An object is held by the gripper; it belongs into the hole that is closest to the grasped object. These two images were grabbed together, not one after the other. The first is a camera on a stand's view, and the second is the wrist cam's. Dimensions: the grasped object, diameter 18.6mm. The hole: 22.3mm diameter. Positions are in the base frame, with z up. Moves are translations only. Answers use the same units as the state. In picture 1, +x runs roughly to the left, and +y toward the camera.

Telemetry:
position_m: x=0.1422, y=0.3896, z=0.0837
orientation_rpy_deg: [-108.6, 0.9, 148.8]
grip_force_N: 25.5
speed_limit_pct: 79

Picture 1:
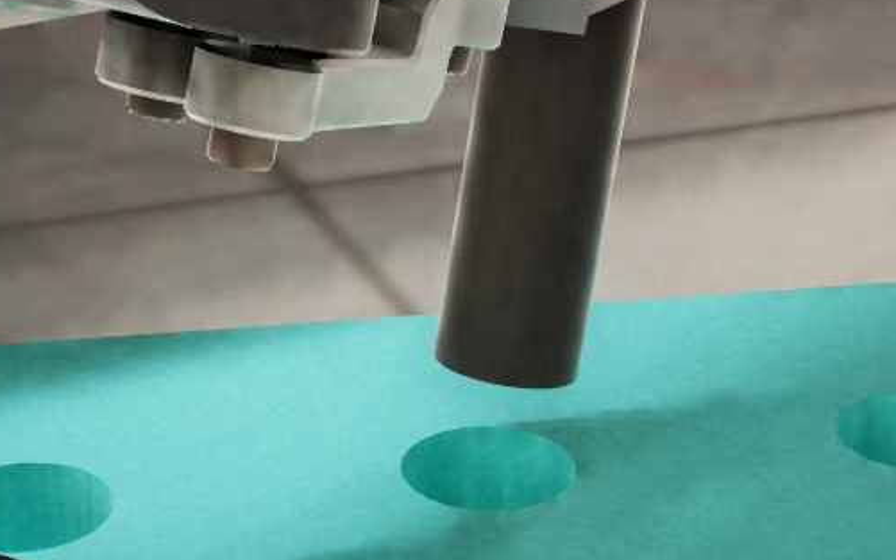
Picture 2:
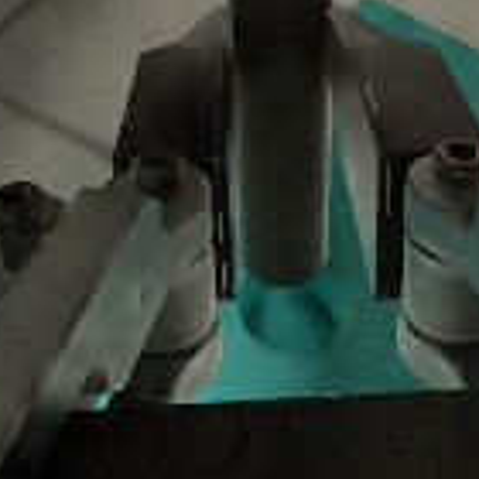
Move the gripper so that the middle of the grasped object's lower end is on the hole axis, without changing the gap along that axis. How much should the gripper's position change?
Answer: x=0.0017, y=0.0041, z=0.0000

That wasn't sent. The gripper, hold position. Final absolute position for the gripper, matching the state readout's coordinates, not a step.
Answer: x=0.1422, y=0.3896, z=0.0837
